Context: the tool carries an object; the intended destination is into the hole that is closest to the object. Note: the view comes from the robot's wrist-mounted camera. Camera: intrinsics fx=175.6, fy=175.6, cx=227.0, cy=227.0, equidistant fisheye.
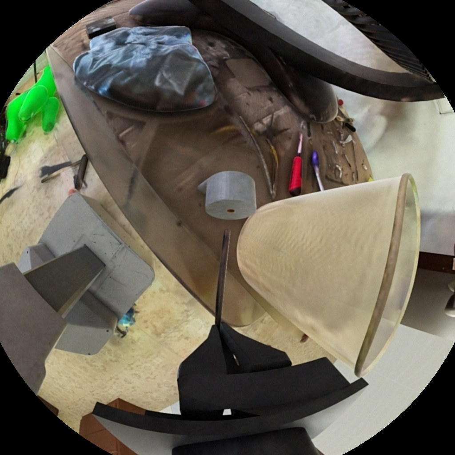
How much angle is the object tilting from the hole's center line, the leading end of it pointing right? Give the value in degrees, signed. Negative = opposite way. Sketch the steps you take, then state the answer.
Leading end at (227, 228)
50 mm back along its center line: (221, 291)
If it were straight, that would be at (226, 294)
The difference has a component of 5.3 px left
At about 1.33 px/mm, that's 5.3 / 1.33 = 4.0 mm
Its tail end leans asin(4.0 / 50) = 5° that way, so its leading end points right
=> 5

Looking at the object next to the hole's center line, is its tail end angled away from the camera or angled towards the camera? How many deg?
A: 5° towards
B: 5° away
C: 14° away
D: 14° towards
C

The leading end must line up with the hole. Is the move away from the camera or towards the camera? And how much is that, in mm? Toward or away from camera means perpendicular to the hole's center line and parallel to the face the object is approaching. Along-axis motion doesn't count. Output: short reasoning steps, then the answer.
Leading end at (227, 228), hole at (230, 210)
Gap along the axis ≈ 15.2 mm
Pushed straight in, it lands at (227, 210)
Its miss has a component of 0.8 px towards the camera
Scale that way ≈ 0.49 px/mm
Offset = 0.8 / 0.49 = 1.6 mm
=> 1.6 mm away

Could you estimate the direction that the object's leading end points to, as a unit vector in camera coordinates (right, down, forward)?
[0.09, -0.99, 0.06]

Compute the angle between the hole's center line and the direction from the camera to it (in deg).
67

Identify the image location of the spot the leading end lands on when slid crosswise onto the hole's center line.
(230, 228)
